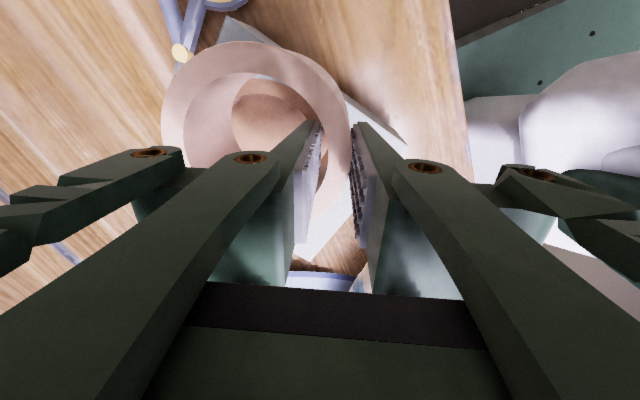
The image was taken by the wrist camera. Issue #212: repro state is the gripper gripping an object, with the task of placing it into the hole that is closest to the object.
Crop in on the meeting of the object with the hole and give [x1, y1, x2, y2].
[200, 0, 520, 320]
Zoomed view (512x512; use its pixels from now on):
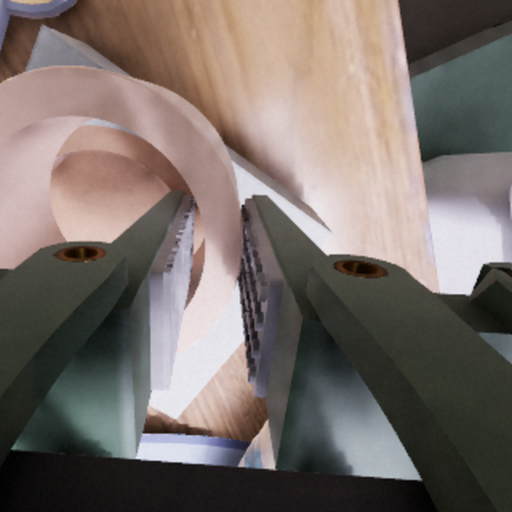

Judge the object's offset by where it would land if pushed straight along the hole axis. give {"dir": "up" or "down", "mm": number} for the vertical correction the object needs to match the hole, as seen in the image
{"dir": "down", "mm": 24.4}

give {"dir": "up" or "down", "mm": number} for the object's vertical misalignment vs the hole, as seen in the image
{"dir": "up", "mm": 24.4}

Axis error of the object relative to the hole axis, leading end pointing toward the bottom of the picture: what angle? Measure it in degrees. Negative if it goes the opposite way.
0
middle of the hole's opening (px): (102, 247)
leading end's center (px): (130, 204)
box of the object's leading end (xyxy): [24, 79, 238, 301]
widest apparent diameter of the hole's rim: 189 px
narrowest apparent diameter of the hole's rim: 165 px
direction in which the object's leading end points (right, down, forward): [0.08, -0.48, 0.88]
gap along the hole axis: 23.3 mm
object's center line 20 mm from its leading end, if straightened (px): (117, 217)
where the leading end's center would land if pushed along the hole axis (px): (142, 192)
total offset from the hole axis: 31.3 mm
